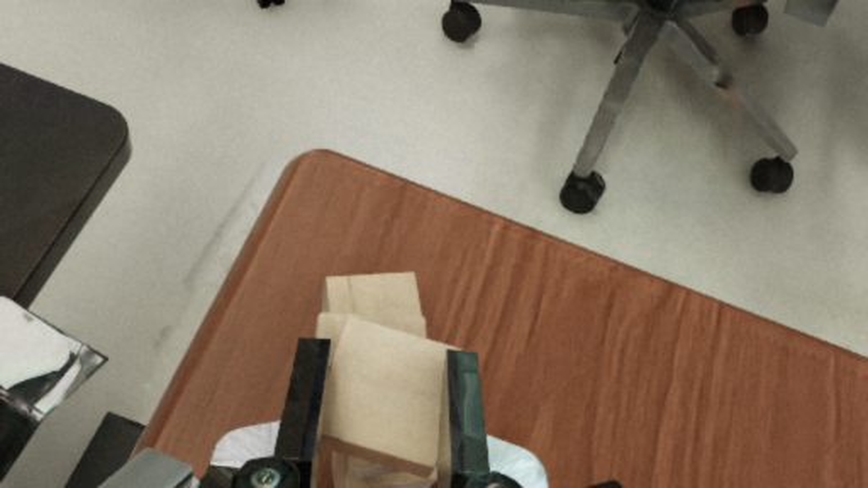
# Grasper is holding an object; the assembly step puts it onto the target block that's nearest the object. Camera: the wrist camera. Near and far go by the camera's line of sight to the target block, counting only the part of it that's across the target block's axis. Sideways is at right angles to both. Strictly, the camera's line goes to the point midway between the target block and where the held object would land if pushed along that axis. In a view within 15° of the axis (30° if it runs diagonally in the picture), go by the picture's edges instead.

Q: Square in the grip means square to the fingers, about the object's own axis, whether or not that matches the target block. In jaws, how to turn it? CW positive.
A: -12°
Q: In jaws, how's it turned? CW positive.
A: +12°
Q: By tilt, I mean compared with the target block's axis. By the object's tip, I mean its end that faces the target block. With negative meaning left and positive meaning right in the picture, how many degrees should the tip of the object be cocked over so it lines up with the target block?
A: -4°
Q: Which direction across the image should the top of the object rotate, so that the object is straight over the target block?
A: Right
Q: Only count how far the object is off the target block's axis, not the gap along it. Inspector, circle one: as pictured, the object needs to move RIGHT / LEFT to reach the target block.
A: Left
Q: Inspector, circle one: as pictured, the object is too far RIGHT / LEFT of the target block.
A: Right
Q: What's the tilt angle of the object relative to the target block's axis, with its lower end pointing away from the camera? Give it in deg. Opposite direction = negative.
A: +3
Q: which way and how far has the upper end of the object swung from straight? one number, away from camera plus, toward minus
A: -3°
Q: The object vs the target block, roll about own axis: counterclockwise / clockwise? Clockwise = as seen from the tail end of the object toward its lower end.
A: Clockwise
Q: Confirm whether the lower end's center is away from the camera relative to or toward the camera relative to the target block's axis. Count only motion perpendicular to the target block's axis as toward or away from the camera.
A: Toward
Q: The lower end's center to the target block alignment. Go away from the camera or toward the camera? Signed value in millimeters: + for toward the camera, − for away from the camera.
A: -9.4
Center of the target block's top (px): [373, 366]
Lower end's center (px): [386, 404]
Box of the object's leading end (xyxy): [309, 334, 457, 479]
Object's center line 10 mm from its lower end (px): [388, 393]
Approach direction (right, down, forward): [-0.20, 0.47, 0.86]
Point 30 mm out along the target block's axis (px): [391, 322]
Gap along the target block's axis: 4.7 mm
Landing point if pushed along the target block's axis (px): [383, 409]
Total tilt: 5 degrees
